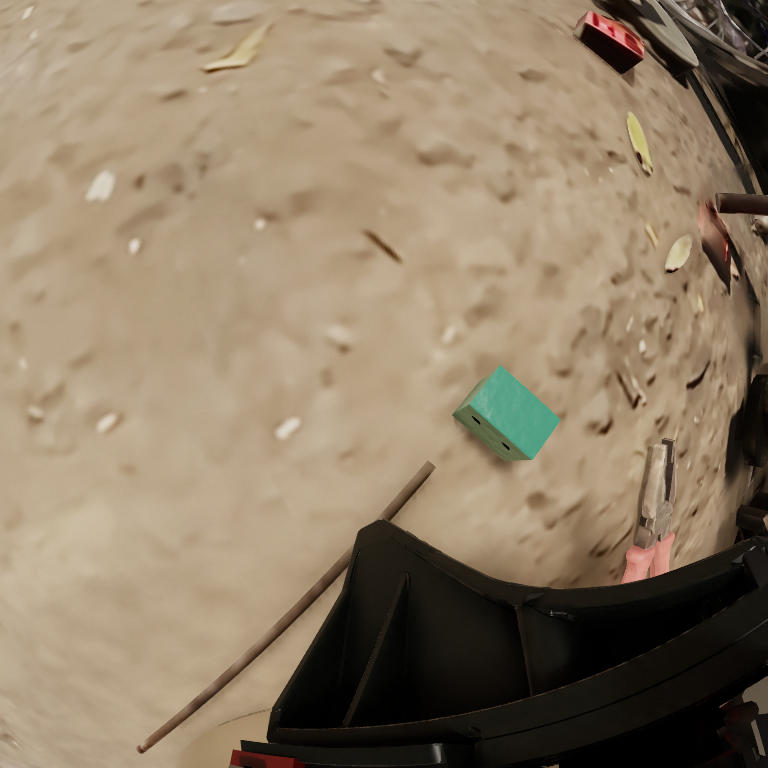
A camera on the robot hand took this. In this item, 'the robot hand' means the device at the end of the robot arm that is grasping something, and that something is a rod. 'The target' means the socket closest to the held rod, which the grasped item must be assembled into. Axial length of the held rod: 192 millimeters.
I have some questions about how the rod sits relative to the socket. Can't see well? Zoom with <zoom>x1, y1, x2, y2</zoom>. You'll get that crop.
<zoom>370, 350, 550, 530</zoom>
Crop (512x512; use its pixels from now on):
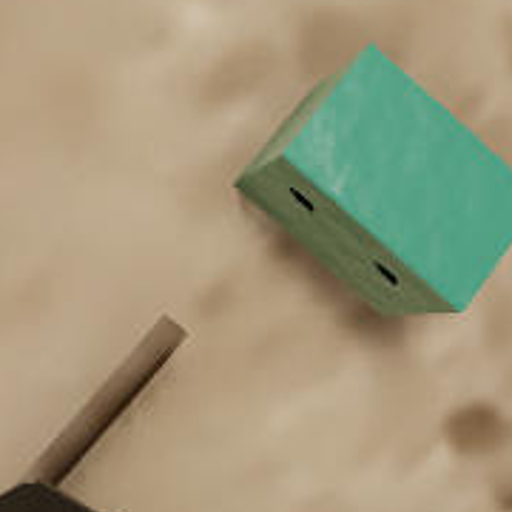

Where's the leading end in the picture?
(178, 326)

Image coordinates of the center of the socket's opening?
(301, 198)

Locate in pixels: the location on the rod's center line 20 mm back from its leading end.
(76, 443)

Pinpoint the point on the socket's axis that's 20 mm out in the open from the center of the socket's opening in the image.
(206, 314)

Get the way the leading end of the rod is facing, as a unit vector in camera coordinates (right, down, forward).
[0.66, -0.70, 0.25]

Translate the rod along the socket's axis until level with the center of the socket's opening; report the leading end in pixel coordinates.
(291, 190)

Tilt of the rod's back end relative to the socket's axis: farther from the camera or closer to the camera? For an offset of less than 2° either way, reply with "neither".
closer
